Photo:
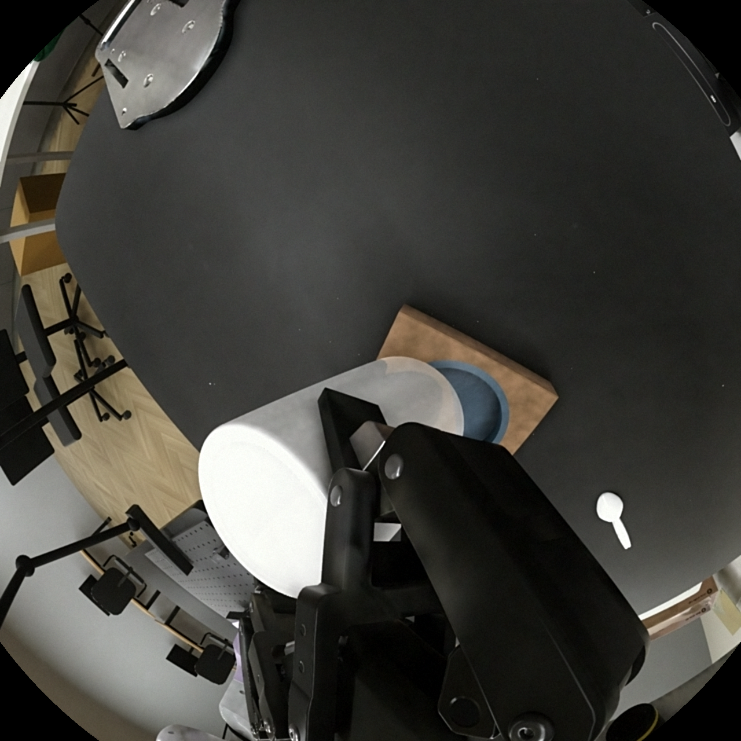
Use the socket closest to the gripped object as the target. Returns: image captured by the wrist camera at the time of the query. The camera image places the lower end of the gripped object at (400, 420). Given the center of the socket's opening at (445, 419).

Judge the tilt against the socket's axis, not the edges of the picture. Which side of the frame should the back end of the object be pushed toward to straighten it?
Right
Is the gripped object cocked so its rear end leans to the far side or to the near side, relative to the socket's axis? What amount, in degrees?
near side, 14°
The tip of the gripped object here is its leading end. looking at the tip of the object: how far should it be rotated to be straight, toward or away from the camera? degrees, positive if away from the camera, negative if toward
-14°
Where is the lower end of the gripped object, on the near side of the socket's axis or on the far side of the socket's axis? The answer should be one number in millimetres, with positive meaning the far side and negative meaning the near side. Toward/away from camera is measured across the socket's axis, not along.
-15
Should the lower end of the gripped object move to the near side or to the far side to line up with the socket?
far side
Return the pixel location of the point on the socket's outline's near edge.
(455, 368)
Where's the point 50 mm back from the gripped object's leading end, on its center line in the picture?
(365, 447)
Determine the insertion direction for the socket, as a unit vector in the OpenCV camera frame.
[0.24, -0.41, 0.88]
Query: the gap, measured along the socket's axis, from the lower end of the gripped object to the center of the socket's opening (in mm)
34 mm
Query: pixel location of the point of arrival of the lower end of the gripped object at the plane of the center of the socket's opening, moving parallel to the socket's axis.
(407, 396)
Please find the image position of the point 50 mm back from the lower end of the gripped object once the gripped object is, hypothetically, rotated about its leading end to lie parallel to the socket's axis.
(384, 471)
